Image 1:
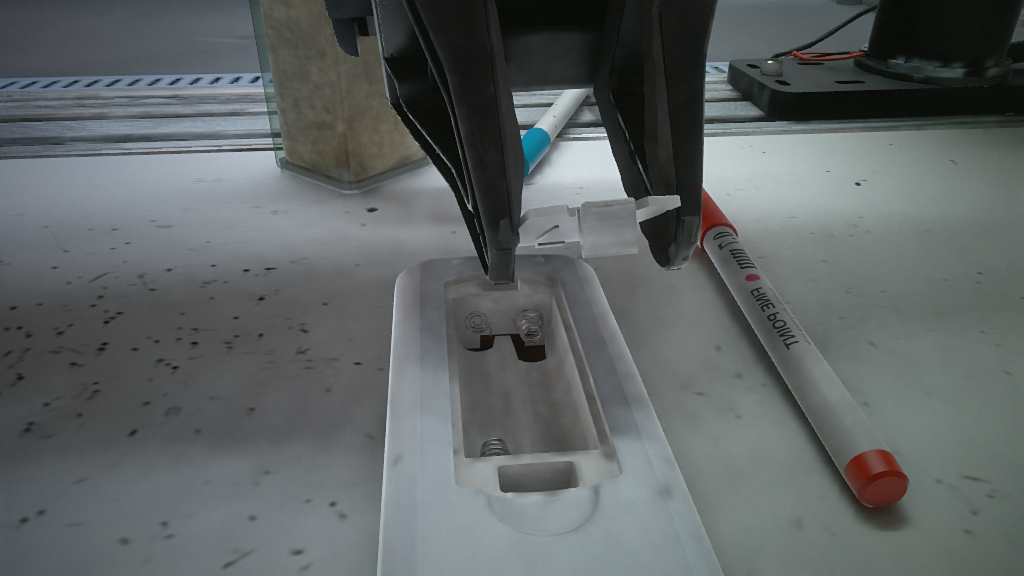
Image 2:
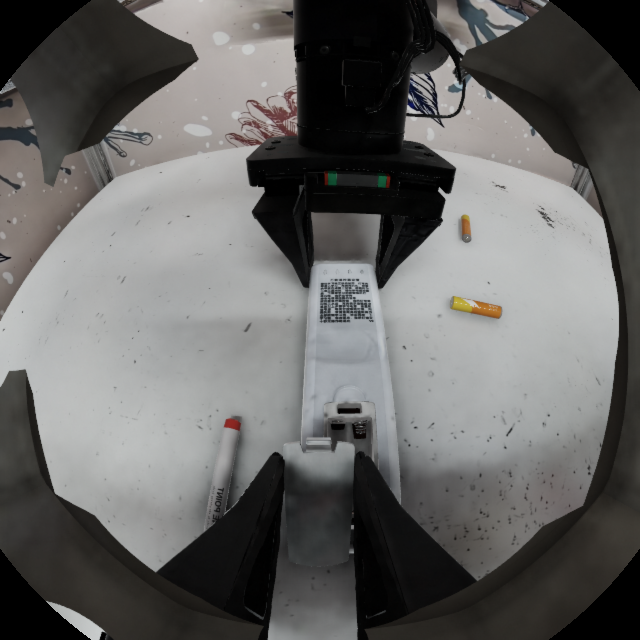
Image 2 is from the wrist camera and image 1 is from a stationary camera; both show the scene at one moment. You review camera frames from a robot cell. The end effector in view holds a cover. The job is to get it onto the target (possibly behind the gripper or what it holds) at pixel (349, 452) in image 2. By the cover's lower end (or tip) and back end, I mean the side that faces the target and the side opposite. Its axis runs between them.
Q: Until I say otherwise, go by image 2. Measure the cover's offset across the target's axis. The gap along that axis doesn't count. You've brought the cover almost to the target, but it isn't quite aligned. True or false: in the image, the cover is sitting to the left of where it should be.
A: True
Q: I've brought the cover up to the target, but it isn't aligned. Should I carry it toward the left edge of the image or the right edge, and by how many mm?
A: The right edge, 13 mm
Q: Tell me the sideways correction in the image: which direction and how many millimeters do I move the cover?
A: Right, 13 mm
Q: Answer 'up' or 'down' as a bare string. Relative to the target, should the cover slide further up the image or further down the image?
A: down
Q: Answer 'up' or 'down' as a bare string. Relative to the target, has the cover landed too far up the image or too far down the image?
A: up
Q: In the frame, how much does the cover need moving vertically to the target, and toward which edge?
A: 2 mm, toward the bottom edge
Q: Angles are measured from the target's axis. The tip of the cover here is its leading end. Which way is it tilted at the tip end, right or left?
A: left
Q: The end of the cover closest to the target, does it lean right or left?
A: It leans left.
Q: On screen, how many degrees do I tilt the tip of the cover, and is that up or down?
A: 31°, down
